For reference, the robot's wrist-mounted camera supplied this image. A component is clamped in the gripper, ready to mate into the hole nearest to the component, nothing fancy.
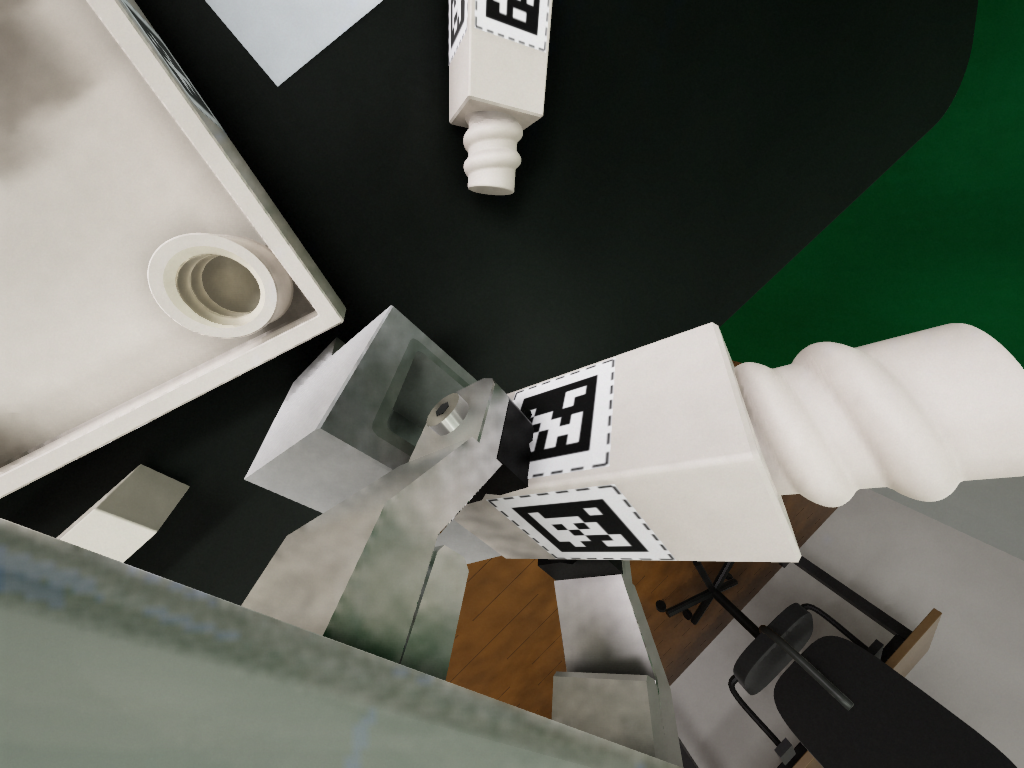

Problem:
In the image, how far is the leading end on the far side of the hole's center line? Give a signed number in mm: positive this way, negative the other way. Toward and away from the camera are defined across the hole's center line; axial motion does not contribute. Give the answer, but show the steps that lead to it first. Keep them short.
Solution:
Leading end at [487, 479], hole at [444, 413]
Gap along the axis ≈ 10.5 mm
Pushed straight in, it lands at [460, 490]
Its miss has a component of 15.8 px closer to the camera
Scale that way ≈ 2.22 px/mm
Offset = 15.8 / 2.22 = 7.1 mm
Answer: -7.1
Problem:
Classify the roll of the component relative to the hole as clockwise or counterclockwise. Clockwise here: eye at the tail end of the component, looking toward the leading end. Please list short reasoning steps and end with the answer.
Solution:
Across its leading end, its midline runs from [469, 533] to [502, 436]
Matched to the hole, that would run from [473, 535] to [499, 433]
So it's rolled about 6° clockwise
Answer: clockwise
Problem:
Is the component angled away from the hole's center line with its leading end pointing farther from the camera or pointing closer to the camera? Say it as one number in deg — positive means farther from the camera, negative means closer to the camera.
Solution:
7
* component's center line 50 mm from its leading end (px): [679, 447]
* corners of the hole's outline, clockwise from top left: [417, 348], [484, 404], [472, 483], [385, 427]
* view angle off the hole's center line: 51°
